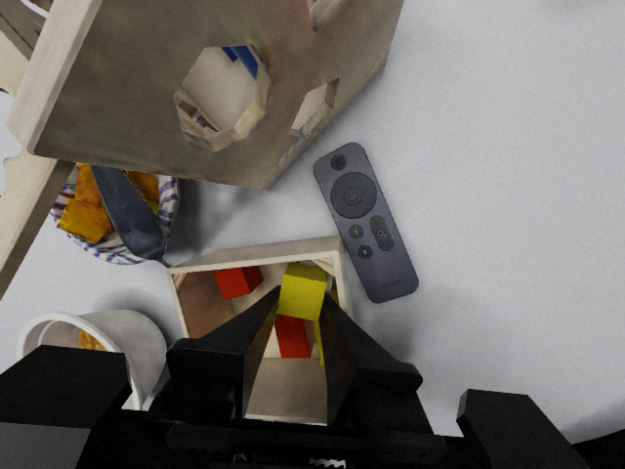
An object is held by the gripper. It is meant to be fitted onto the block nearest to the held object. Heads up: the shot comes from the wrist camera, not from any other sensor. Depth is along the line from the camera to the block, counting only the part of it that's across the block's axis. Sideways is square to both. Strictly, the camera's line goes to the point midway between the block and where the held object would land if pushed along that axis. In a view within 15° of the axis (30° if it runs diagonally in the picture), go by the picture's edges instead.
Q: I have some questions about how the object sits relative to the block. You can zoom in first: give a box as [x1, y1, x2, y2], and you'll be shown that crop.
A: [260, 240, 360, 340]
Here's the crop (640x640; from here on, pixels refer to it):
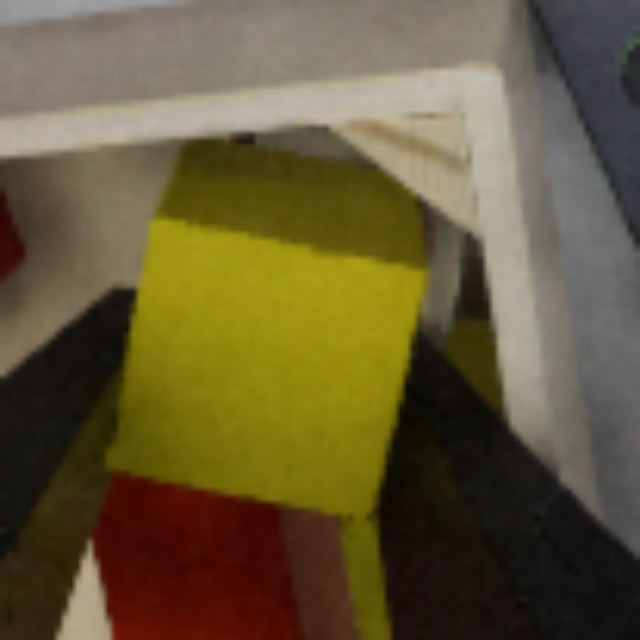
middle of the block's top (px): (347, 248)
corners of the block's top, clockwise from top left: (253, 113), (484, 166), (439, 382), (218, 324)
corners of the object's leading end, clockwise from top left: (188, 130), (417, 176), (369, 387), (147, 343)
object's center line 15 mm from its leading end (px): (272, 318)
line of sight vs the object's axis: 25 degrees
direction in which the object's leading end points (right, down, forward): [0.02, -0.19, 0.98]
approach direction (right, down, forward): [0.18, -0.16, 0.97]
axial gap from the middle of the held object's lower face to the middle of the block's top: 3.0 mm
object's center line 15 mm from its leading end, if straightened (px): (251, 315)
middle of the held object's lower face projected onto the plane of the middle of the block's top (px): (285, 252)

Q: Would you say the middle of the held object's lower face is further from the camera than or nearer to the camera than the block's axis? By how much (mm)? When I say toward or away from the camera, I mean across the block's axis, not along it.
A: 4.4 mm further

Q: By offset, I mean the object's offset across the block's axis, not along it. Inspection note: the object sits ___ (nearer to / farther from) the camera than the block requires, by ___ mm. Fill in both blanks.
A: Farther from, 4.4 mm

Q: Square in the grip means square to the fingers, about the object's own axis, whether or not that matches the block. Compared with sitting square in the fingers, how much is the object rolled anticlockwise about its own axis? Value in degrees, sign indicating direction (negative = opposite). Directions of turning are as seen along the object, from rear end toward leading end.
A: -2
